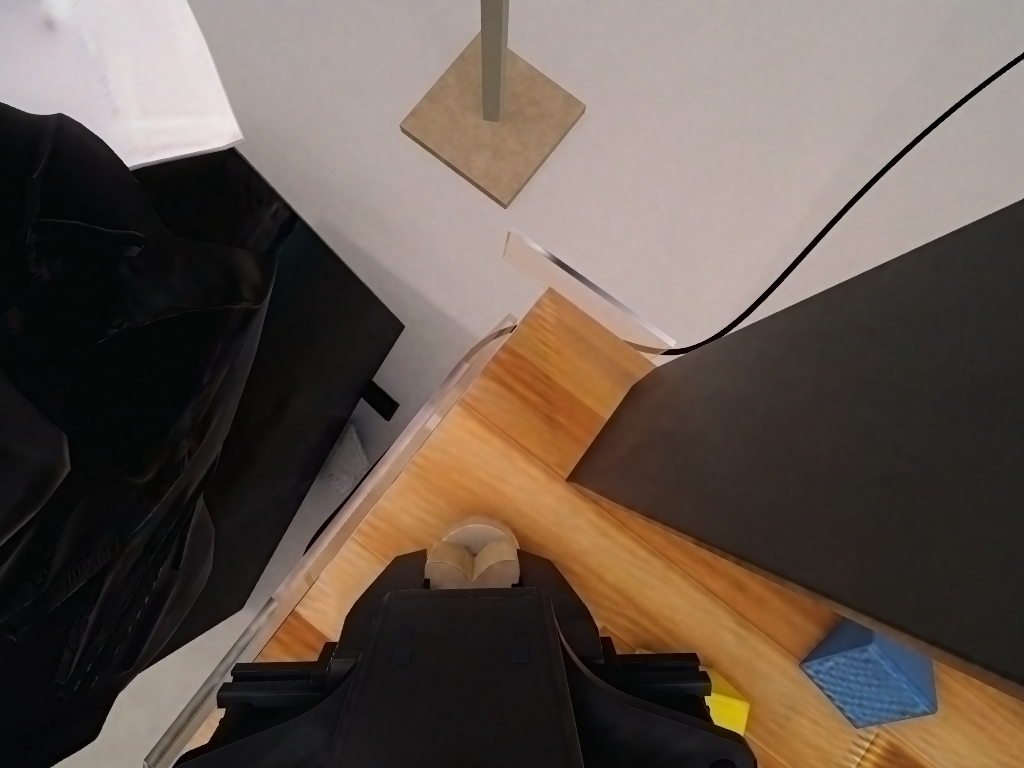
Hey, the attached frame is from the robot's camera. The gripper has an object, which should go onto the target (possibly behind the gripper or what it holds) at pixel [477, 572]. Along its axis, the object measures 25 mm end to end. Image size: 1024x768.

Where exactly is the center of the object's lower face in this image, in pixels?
[474, 581]

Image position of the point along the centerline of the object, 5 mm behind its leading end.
[474, 586]

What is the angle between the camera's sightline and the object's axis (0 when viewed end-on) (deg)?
15

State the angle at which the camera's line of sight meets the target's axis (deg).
11

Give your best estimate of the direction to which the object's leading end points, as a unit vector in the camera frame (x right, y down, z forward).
[-0.04, 0.06, 1.00]

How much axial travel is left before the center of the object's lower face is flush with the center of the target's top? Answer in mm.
Hard to tell from nearly end-on: roughly 0 to 14 mm. A look from the side would settle it.

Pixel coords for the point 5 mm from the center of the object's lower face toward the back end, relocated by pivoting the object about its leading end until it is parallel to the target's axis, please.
[474, 585]

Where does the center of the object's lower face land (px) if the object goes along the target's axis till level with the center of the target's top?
[475, 578]

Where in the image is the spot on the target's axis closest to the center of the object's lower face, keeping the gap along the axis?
[476, 575]

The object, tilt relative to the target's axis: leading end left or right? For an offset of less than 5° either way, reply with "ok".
ok

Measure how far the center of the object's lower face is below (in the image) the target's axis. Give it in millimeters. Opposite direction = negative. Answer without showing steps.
1.8

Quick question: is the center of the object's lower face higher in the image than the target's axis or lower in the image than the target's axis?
lower
